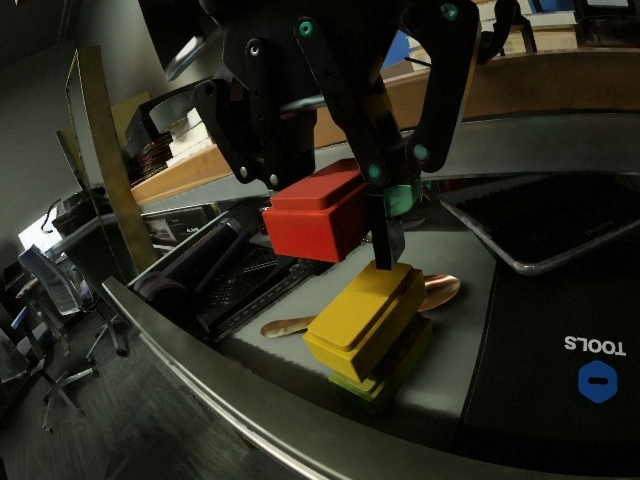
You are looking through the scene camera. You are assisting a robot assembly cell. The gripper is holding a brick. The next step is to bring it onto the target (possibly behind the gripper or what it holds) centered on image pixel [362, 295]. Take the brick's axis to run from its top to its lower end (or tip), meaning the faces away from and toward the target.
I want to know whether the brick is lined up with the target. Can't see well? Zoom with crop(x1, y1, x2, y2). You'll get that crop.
crop(170, 140, 420, 390)
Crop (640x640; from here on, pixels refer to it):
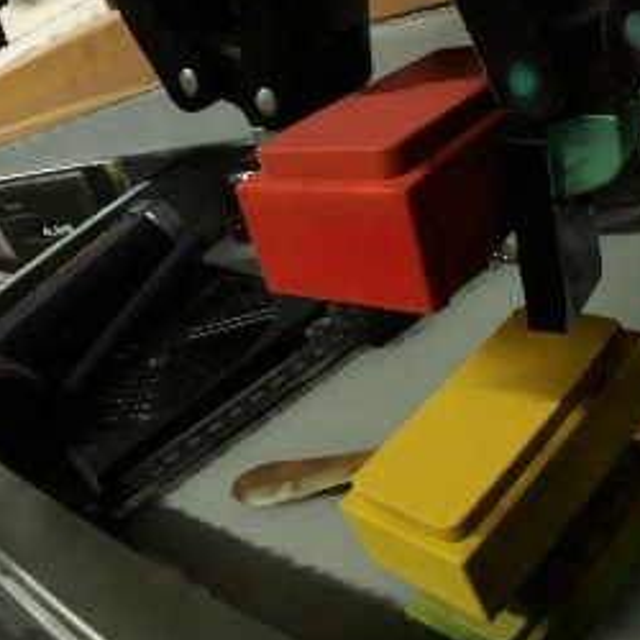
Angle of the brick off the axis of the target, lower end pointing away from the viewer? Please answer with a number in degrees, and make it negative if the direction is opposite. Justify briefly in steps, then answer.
If it were straight, the brick would be seen about 66° from end-on
It's seen about 67° from end-on
Its top leans 67 - 66 = 1° away from the viewer, so its lower end points toward the viewer
Final answer: -1
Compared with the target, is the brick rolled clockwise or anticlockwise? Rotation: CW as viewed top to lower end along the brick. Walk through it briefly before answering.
Across its lower end, its midline runs from (375, 209) to (529, 217)
Matched to the target, that would run from (385, 202) to (520, 225)
So it's rolled about 11° anticlockwise
Final answer: anticlockwise
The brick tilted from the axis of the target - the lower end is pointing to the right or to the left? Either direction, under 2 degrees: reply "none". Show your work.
Lower end at (447, 213)
20 mm back along its center line: (425, 106)
If it were straight, that would be at (410, 111)
The difference has a component of 15.7 px to the right
At about 5.91 px/mm, that's 15.7 / 5.91 = 2.7 mm
Its top leans asin(2.7 / 20) = 8° that way, so its lower end points to the left
Final answer: left
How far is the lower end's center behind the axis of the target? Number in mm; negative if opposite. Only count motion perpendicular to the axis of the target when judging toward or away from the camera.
9.9
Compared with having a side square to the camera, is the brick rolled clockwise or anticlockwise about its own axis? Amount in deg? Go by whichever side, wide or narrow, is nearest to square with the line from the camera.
34 degrees clockwise
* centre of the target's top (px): (493, 399)
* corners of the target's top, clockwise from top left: (521, 300), (628, 319), (451, 534), (342, 482)
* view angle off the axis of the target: 51 degrees
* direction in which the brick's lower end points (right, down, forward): [0.22, 0.88, 0.42]
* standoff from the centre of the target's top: 35.2 mm
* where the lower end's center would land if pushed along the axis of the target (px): (500, 363)
